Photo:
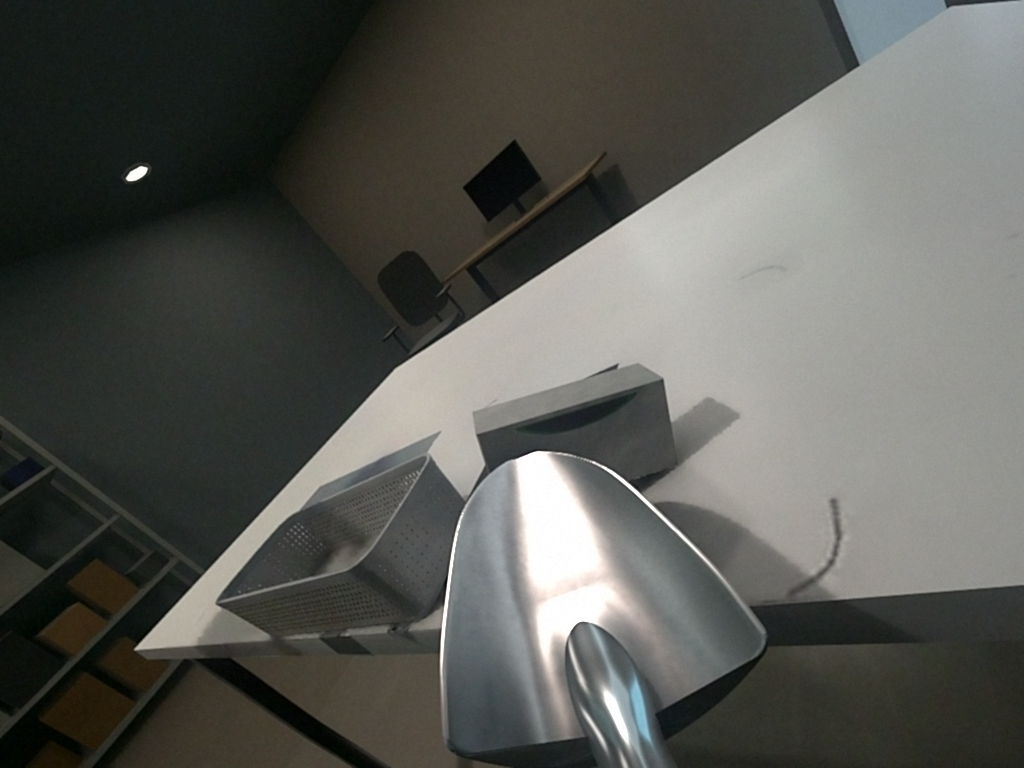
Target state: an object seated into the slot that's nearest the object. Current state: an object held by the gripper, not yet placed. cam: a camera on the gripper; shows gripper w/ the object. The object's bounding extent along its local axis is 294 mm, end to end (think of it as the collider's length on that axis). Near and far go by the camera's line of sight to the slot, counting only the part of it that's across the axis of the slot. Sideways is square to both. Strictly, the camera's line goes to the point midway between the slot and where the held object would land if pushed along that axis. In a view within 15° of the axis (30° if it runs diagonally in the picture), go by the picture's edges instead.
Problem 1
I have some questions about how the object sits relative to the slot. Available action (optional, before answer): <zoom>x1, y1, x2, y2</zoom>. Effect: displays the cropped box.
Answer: <zoom>160, 218, 710, 768</zoom>
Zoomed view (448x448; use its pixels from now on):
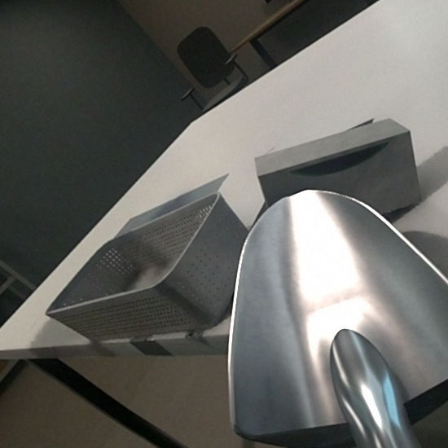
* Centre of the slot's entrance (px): [340, 163]
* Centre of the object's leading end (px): [294, 194]
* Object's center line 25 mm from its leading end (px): [302, 216]
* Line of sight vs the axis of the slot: 26 degrees
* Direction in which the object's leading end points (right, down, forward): [-0.15, -0.30, 0.94]
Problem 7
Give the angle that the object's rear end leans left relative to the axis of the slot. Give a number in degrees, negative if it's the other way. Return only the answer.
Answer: 0
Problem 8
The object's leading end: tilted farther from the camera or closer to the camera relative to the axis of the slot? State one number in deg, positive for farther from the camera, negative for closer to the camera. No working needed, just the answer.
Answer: -2
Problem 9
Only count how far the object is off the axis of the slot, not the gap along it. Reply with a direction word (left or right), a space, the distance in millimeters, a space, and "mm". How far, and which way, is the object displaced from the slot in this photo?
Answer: left 34 mm
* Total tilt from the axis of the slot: 2 degrees
